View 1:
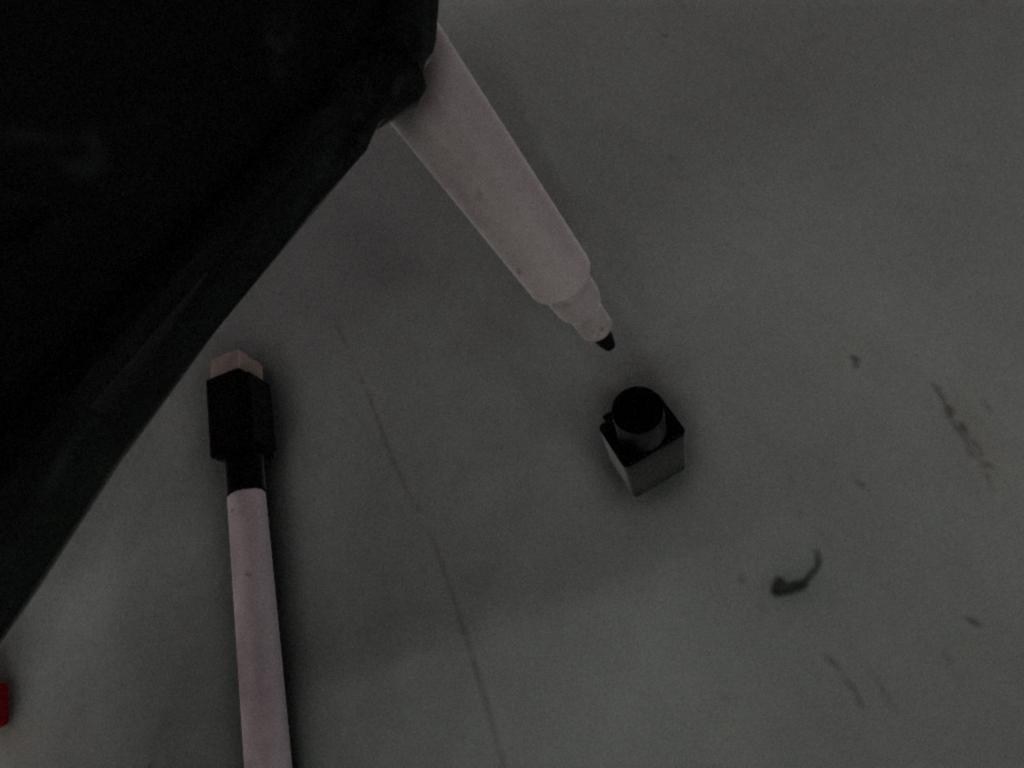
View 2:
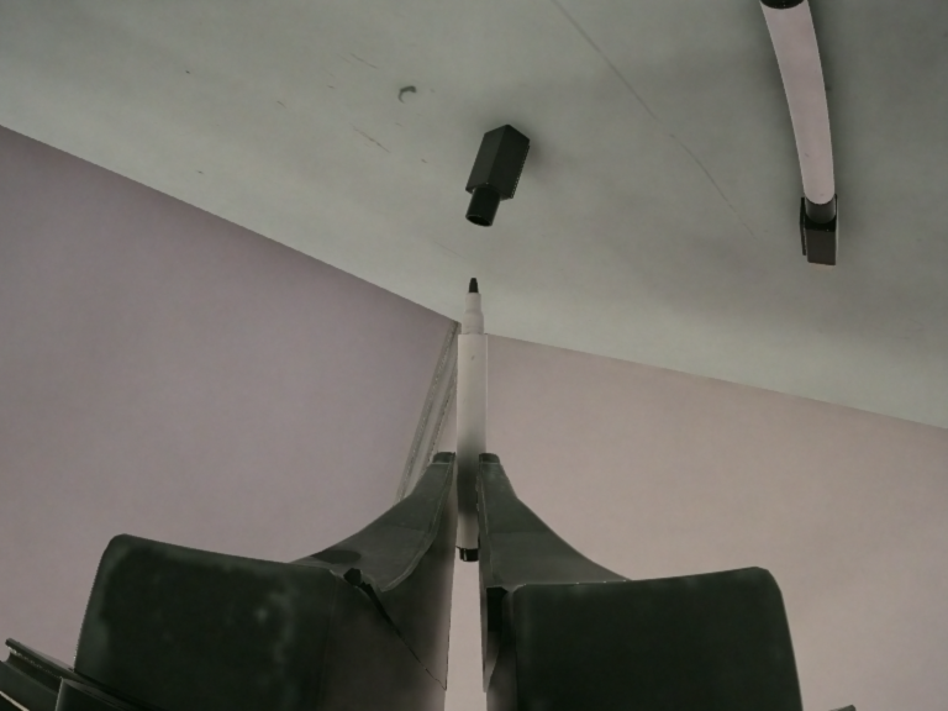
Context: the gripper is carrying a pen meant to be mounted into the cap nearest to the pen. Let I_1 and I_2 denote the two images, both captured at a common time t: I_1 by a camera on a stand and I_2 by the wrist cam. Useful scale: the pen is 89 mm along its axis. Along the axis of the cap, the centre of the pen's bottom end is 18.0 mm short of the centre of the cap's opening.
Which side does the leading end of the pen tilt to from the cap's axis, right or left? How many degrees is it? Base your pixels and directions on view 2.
16° left
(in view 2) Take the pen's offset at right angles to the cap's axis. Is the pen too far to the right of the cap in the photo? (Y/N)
Y
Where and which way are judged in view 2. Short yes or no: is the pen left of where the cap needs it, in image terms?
No
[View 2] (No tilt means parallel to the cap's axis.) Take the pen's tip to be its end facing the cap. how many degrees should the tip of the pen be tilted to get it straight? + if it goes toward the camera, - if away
+2°
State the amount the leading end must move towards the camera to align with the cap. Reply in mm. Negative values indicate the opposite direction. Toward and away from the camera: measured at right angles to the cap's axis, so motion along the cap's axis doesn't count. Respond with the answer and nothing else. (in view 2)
+1.8
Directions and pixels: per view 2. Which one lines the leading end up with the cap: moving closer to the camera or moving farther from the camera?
Closer
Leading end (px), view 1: [610, 346]
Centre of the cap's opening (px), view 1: [637, 409]
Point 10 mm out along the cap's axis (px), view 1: [632, 386]
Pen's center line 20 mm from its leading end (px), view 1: [553, 268]
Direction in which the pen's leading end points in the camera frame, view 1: [0.49, 0.47, 0.73]
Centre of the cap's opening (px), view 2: [478, 220]
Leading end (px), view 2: [473, 277]
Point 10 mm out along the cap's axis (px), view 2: [469, 249]
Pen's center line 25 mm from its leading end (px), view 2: [472, 357]
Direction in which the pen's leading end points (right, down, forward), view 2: [0.01, -1.00, 0.08]
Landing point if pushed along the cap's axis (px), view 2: [490, 226]
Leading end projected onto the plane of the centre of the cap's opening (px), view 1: [621, 392]
